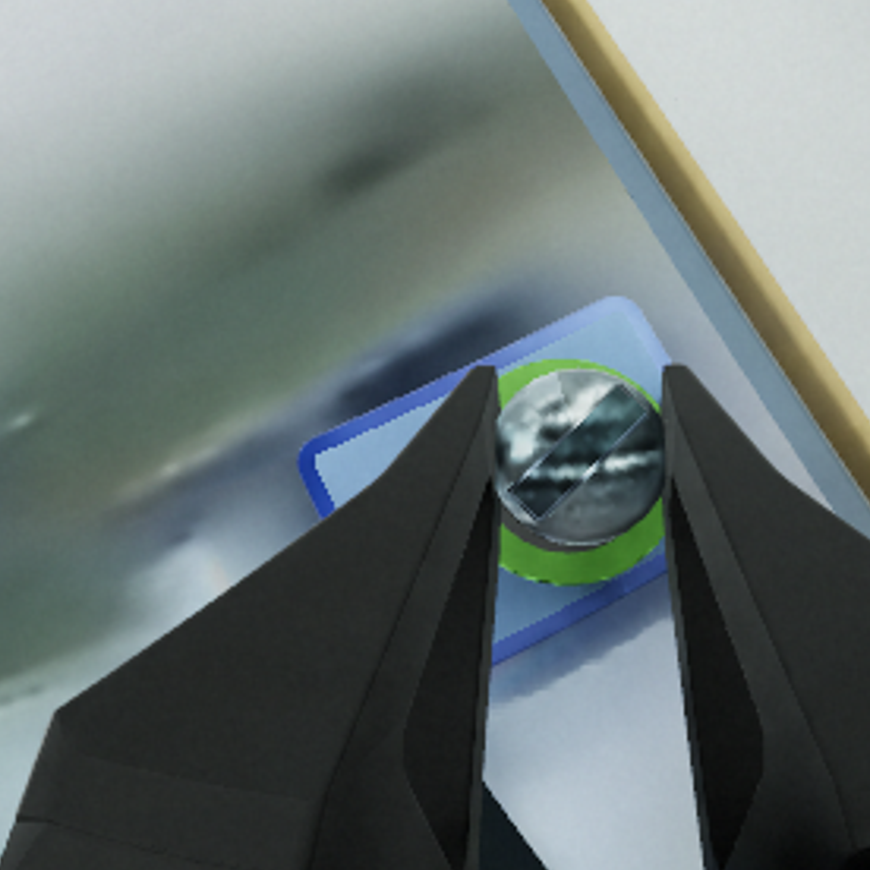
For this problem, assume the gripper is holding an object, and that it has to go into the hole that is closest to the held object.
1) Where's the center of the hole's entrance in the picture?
[566, 469]
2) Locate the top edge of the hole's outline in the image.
[568, 398]
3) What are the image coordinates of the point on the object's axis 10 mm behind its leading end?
[579, 453]
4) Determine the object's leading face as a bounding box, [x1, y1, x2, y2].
[495, 382, 664, 545]
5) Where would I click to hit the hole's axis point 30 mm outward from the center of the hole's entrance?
[584, 442]
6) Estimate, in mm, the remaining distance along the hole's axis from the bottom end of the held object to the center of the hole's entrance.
Hard to tell when looking along the axis: about 9 to 25 mm. A look from the side would help.
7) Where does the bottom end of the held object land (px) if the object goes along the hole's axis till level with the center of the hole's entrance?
[567, 479]
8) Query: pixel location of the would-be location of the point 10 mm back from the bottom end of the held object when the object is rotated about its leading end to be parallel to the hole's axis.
[587, 453]
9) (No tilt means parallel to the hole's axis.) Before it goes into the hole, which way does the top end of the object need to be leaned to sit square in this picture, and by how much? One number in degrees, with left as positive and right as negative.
-5°
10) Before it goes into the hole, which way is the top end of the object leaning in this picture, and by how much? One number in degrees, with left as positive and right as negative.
5°
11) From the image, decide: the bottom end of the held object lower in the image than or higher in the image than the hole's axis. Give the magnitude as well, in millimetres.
Lower, 1.6 mm
